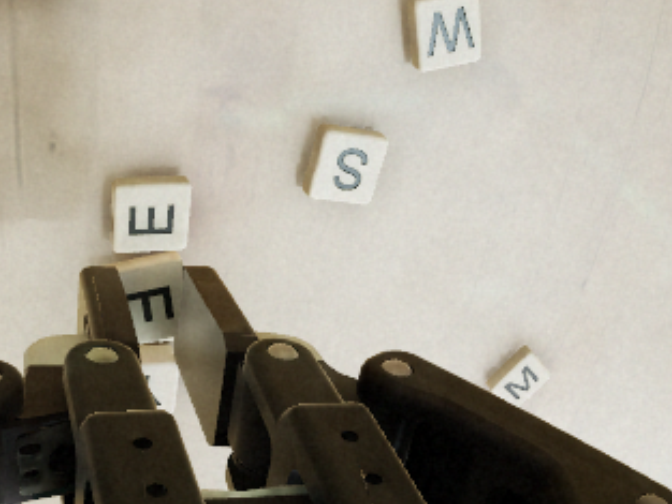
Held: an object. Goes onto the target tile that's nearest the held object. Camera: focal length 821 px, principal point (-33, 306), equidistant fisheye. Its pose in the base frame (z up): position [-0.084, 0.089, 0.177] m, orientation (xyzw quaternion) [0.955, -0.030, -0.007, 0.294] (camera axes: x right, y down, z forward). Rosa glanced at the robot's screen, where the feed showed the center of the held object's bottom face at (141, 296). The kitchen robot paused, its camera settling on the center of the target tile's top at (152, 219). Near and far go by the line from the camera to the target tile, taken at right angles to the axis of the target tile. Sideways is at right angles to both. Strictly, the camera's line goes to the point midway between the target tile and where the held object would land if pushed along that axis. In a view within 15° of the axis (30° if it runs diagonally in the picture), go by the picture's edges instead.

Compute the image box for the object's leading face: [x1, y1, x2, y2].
[89, 248, 189, 342]
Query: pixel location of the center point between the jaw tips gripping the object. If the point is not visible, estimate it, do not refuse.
(143, 307)
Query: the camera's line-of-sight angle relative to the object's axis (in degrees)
32
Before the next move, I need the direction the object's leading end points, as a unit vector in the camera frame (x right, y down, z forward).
[0.03, -0.51, 0.86]
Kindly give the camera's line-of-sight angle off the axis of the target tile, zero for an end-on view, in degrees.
31
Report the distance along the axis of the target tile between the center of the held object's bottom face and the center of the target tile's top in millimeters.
29.3 mm
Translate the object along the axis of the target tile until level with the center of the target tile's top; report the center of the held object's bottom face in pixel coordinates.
(119, 229)
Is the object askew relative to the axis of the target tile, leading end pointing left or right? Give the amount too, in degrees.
1° right
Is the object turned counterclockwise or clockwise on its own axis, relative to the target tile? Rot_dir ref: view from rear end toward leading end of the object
counterclockwise
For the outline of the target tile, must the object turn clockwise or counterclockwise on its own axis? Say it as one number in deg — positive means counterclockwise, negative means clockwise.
-11
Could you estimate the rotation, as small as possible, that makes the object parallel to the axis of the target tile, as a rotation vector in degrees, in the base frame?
[3, 2, 0]
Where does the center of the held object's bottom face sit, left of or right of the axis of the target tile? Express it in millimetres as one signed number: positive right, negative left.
-8.4
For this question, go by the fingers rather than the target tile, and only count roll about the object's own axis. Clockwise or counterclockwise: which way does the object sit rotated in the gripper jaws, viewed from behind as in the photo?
Counterclockwise
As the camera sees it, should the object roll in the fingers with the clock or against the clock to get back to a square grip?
with the clock
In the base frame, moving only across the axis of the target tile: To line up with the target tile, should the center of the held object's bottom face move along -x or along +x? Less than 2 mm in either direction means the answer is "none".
+x
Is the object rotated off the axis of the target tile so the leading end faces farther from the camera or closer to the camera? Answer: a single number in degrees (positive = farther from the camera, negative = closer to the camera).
4
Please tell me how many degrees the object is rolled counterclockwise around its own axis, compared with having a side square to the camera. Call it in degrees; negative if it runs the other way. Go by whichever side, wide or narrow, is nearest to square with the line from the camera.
-6
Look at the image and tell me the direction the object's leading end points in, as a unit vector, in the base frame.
[0.03, -0.06, -1.00]
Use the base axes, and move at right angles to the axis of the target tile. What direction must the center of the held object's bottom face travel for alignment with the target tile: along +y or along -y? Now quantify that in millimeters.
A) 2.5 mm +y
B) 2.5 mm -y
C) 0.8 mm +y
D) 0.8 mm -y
A
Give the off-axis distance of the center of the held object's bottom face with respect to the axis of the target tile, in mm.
8.4
